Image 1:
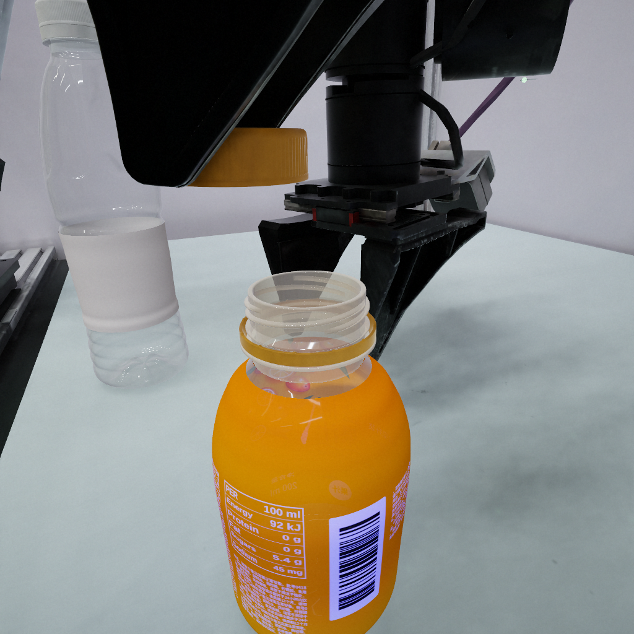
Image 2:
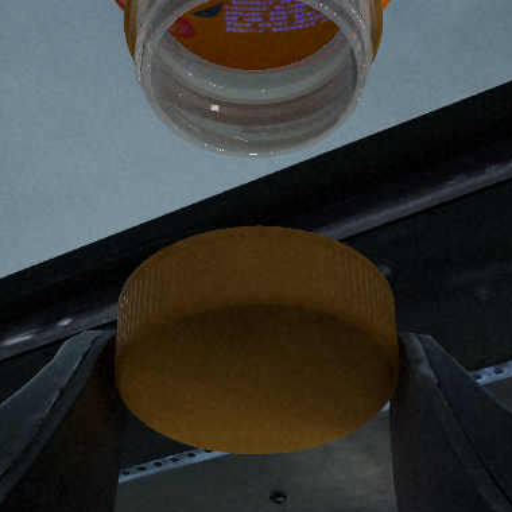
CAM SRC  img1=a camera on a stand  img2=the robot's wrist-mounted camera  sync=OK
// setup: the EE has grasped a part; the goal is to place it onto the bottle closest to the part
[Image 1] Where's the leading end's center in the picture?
(232, 178)
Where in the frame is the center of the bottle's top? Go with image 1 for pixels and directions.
(307, 286)
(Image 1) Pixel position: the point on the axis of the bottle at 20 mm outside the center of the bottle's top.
(304, 215)
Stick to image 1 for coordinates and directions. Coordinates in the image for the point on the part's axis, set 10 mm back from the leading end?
(229, 136)
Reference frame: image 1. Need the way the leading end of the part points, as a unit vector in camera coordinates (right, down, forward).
[-0.01, 0.92, 0.40]
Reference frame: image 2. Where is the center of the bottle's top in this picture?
(253, 80)
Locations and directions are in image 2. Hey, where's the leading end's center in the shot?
(256, 317)
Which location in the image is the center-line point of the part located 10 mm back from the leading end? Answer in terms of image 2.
(257, 376)
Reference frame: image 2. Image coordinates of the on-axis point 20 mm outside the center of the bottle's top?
(253, 180)
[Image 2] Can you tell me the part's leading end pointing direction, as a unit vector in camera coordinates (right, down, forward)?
[-0.02, -0.77, 0.64]
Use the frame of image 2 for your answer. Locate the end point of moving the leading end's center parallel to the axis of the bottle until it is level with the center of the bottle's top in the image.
(256, 167)
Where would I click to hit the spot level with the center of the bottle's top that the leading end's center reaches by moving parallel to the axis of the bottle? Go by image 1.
(242, 286)
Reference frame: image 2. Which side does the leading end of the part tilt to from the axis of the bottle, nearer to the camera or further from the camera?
Further
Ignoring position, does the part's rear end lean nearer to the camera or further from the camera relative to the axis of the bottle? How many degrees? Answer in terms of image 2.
2 degrees nearer
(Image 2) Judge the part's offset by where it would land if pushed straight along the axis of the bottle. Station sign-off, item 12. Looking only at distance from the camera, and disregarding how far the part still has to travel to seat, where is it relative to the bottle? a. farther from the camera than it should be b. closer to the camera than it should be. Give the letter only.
a
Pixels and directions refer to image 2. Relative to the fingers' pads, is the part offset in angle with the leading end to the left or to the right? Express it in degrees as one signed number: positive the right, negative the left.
-1
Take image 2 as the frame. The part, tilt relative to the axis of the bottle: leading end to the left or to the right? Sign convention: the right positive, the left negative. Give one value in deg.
-1
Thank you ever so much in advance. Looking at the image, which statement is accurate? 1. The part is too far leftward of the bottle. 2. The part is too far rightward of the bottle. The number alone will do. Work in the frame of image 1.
1
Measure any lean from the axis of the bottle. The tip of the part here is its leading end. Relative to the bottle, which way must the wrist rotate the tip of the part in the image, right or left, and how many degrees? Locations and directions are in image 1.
Right, 2 degrees
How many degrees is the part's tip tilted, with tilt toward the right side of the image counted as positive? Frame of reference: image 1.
-2°
